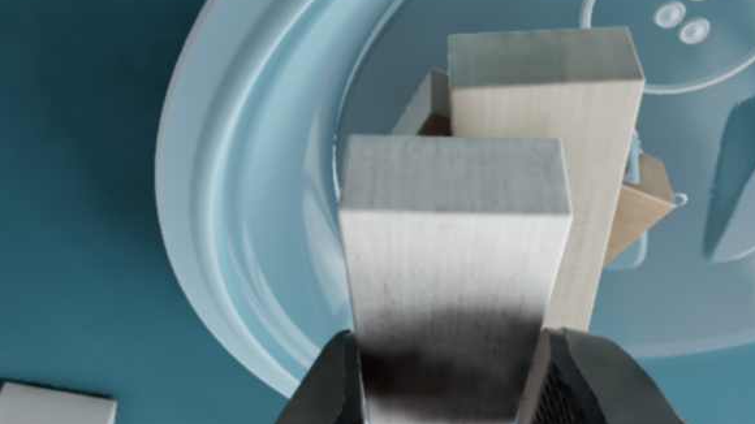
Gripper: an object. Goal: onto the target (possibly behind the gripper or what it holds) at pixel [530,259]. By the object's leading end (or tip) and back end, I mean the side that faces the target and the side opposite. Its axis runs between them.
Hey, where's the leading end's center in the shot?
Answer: [444, 304]
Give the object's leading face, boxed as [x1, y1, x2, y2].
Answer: [347, 132, 561, 404]
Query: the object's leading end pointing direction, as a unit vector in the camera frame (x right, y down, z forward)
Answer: [0.03, -0.76, 0.65]
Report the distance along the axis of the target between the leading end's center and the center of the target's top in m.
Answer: 0.012 m
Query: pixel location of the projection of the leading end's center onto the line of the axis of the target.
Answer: [536, 309]
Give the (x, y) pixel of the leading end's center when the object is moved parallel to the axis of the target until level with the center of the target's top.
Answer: [444, 254]
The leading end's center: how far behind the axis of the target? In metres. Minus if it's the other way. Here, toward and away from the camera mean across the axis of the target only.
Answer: -0.003
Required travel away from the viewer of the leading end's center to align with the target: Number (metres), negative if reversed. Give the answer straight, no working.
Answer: +0.003
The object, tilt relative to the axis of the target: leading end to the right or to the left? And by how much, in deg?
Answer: 0.8 deg right
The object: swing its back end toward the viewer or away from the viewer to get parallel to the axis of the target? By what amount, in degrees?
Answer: 0.9 deg toward
